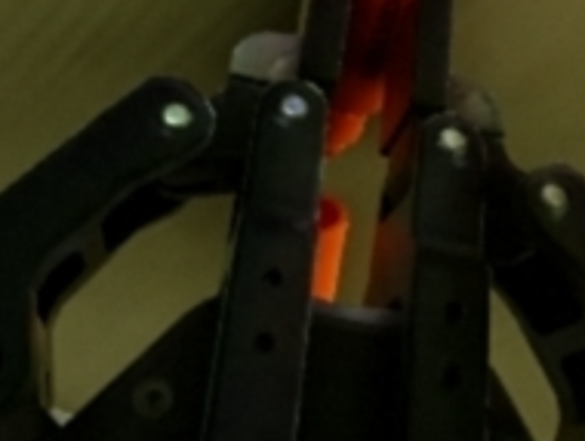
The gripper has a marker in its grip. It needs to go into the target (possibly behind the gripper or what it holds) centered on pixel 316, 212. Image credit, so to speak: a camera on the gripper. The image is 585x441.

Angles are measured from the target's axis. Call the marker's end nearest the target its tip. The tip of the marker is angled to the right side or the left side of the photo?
It is angled to the left side.
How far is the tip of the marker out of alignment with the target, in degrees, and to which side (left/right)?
7 degrees, left
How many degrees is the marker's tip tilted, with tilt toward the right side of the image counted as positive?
-7°
